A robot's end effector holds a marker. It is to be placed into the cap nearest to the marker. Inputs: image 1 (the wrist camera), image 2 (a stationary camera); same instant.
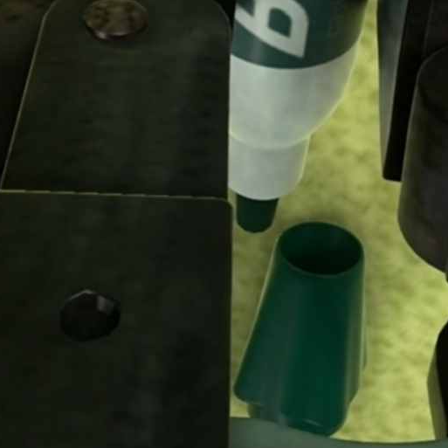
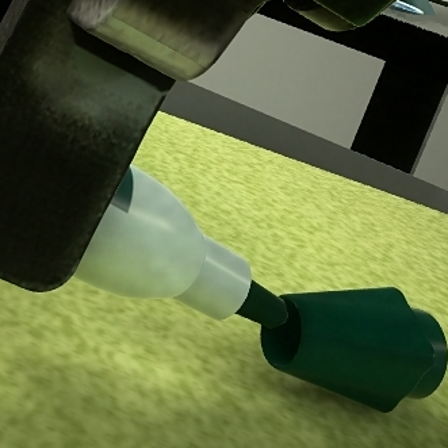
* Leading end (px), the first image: x=253, y=227
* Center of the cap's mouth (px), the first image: x=320, y=248
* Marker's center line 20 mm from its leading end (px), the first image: x=267, y=121
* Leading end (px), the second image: x=283, y=318
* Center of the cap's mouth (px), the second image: x=281, y=331
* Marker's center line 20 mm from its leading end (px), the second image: x=186, y=265
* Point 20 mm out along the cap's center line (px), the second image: x=175, y=314
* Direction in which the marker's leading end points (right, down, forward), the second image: [0.79, 0.48, 0.38]
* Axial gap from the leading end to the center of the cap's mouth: 8.0 mm
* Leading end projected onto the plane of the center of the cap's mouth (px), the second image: x=327, y=325
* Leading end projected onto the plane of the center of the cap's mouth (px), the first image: x=247, y=277

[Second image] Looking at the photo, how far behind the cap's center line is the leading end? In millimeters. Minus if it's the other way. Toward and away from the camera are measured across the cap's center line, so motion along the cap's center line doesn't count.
-11.8

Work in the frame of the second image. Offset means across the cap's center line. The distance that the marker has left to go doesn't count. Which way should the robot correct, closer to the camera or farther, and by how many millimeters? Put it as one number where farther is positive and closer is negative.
+11.8 mm

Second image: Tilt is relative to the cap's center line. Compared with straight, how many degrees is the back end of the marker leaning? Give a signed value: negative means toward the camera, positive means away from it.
-8°

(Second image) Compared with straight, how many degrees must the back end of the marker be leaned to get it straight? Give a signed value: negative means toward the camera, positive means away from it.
+8°

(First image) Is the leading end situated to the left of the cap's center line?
Yes

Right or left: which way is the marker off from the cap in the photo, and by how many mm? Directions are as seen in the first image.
Left, 9.0 mm

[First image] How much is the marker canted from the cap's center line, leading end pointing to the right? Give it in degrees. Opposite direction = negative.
-1

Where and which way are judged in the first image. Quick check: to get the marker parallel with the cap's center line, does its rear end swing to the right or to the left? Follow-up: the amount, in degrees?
1 deg left
